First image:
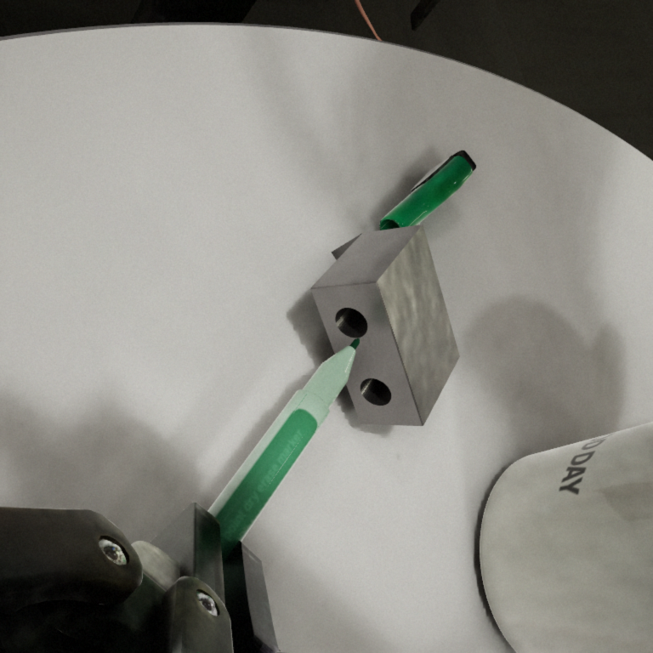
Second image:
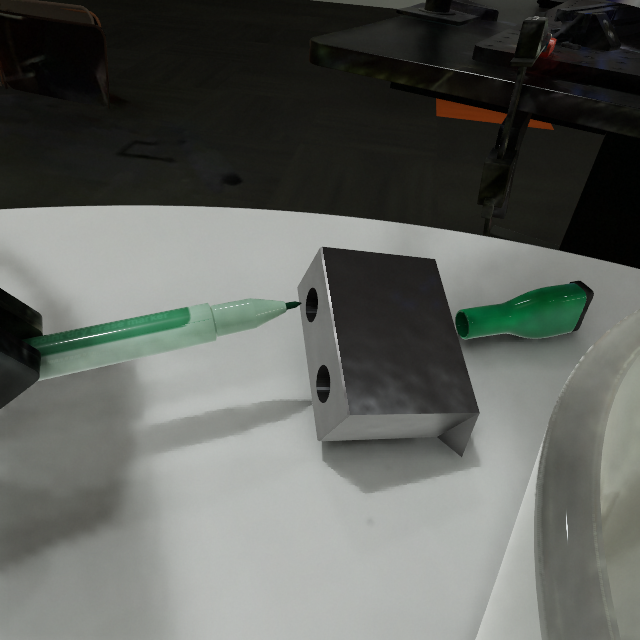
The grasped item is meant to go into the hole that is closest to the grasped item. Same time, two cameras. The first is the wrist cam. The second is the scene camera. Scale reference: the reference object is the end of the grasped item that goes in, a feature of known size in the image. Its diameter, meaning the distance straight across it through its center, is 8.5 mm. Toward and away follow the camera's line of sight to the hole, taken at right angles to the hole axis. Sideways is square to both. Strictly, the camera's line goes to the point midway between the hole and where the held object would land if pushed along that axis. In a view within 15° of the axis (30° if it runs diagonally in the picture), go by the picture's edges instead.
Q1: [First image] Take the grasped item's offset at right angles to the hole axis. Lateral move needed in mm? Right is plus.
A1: -4.3 mm

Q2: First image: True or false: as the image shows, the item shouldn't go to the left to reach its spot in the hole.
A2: False

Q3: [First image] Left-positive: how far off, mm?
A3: -4.3 mm

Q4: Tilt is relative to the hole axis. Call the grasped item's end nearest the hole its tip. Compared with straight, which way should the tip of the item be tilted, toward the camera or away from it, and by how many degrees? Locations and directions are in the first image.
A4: Away from the camera, 15°

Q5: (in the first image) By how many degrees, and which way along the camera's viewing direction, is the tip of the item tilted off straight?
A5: 15° toward the camera
